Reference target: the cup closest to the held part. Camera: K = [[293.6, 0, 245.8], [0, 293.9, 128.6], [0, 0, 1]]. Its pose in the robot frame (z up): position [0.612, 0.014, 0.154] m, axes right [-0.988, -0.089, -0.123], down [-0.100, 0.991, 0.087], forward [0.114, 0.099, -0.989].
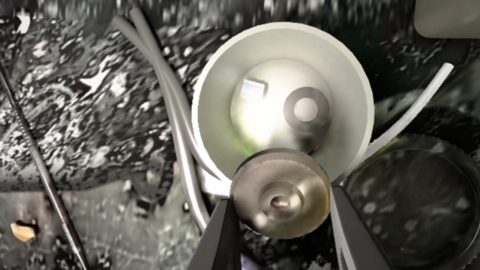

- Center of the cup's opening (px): [279, 115]
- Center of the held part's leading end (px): [280, 190]
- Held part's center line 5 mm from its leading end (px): [280, 200]
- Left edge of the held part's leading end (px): [231, 189]
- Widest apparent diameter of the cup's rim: 171 px
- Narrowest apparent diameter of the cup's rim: 168 px
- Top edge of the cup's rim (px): [280, 28]
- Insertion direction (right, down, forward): [0.12, -0.09, 0.99]
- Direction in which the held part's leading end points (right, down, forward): [0.10, -0.37, 0.92]
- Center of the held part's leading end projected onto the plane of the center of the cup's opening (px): [280, 184]
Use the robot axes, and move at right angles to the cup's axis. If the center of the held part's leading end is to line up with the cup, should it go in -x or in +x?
+x
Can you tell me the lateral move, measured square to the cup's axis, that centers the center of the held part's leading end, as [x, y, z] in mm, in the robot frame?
[2.6, -23.3, 0.0]
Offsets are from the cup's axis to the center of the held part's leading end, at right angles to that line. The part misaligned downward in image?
Yes
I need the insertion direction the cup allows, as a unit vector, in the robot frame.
[0.00, 0.00, -1.00]
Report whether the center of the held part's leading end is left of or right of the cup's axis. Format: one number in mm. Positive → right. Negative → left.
0.5
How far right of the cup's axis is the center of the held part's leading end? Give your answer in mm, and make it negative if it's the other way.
0.5
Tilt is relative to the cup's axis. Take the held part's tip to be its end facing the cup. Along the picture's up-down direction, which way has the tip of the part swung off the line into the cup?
Upward
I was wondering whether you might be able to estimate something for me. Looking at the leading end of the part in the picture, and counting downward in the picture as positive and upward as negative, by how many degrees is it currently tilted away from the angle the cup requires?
-17°
